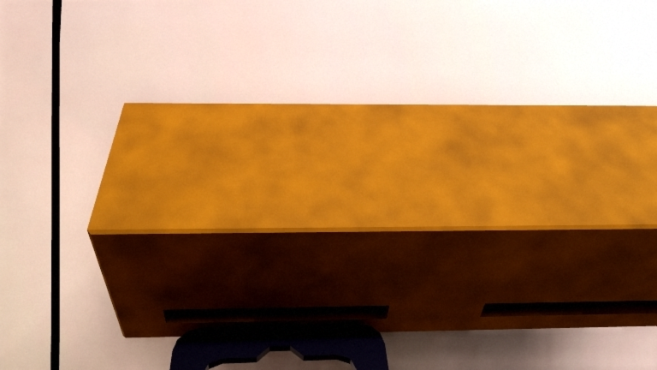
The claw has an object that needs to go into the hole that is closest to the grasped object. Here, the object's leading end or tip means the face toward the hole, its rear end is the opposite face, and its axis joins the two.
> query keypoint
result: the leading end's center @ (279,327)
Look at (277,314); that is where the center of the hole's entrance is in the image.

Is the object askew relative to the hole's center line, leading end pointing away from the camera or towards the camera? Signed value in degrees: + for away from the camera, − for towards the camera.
1
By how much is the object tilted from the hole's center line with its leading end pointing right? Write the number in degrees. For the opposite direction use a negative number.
0
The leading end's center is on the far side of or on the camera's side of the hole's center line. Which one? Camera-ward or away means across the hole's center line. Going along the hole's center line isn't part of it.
far side
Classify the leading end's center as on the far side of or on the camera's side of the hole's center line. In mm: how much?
far side, 3 mm
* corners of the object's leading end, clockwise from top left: (183,328), (373,322), (372,327), (185,333)
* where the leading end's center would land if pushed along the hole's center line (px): (279,324)
